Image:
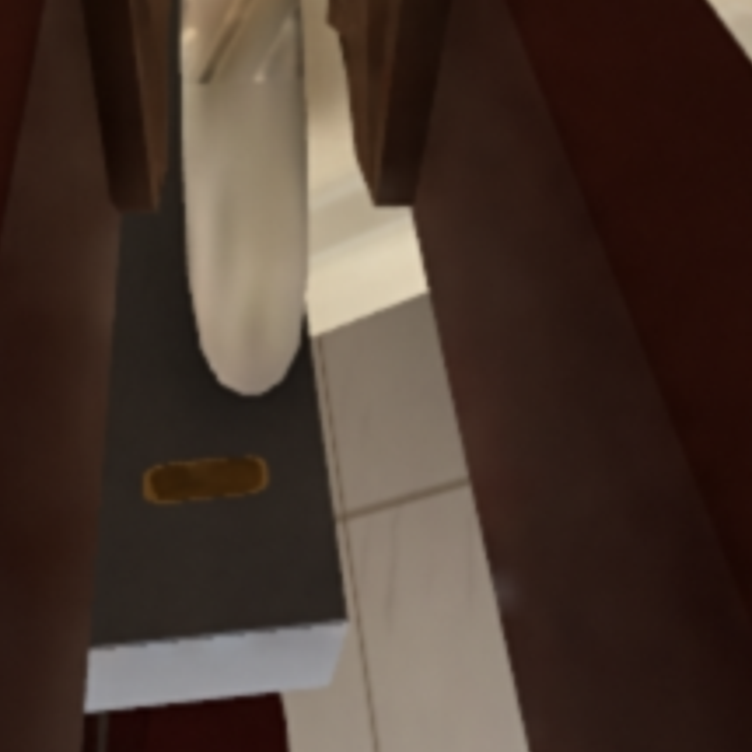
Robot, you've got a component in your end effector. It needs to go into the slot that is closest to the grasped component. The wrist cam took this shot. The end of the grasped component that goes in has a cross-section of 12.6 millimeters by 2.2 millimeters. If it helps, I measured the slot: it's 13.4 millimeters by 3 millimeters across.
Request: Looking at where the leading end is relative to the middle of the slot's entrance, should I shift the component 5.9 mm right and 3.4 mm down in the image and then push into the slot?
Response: Not yet. That move goes the wrong way. Tilt the component's tail end 21° down in the image, pivoting on its leading end. Shift the component 5.9 mm left and 3.4 mm down in the image. Then push it straight in.
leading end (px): [251, 388]
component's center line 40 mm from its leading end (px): [243, 74]
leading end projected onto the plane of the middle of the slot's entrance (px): [253, 439]
